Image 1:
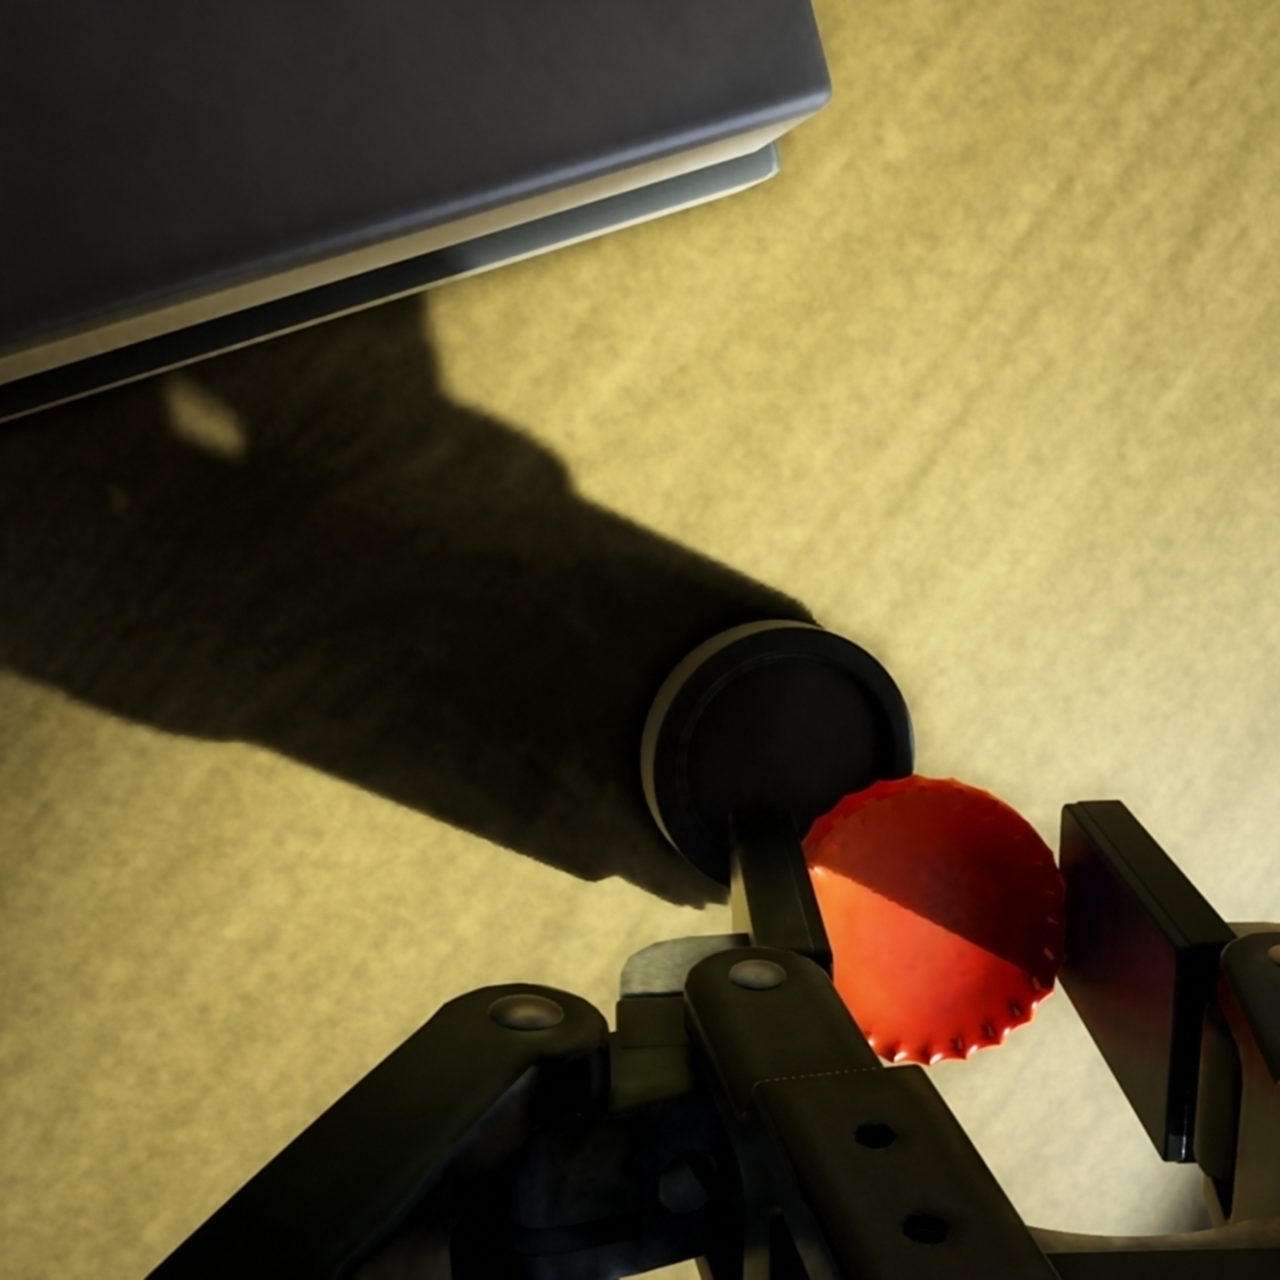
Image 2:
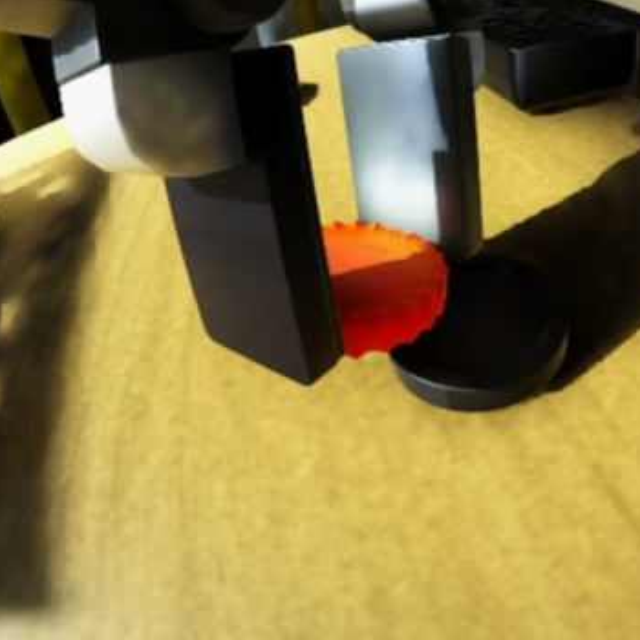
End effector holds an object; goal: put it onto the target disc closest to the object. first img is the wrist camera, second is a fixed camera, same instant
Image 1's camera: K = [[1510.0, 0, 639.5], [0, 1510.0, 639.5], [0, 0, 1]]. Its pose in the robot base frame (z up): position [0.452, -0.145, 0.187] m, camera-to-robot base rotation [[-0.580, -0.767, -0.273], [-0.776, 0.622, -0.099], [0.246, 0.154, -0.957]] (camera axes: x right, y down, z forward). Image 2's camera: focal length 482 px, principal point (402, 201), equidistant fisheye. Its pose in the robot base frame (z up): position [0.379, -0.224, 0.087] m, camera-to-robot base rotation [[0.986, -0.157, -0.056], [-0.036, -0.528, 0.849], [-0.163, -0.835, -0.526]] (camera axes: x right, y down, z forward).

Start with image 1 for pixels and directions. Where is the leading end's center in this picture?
(916, 910)
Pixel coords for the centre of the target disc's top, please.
(788, 764)
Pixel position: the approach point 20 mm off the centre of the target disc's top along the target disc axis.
(854, 810)
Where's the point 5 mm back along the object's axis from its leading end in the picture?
(925, 924)
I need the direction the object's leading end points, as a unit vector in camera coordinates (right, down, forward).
[-0.02, -0.13, 0.99]
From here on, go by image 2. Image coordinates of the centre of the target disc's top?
(474, 312)
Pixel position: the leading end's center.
(345, 297)
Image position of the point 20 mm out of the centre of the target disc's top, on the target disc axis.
(464, 216)
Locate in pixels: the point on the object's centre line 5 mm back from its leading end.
(343, 270)
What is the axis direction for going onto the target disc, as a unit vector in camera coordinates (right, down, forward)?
[0.16, 0.83, 0.53]
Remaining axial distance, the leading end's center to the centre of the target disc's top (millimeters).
8.5 mm
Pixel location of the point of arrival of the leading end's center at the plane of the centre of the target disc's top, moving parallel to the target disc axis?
(356, 332)
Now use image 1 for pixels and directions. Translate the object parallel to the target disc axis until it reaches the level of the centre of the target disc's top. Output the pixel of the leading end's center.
(886, 887)
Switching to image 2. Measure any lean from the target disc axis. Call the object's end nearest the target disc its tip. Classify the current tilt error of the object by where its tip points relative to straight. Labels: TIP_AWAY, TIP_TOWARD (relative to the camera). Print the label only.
TIP_TOWARD
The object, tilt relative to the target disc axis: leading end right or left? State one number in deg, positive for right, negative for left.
-10
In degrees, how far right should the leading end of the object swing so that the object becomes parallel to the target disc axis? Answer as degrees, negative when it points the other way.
+10
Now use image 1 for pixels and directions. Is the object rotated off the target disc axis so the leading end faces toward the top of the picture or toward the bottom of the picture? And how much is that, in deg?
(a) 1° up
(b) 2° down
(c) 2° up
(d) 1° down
b
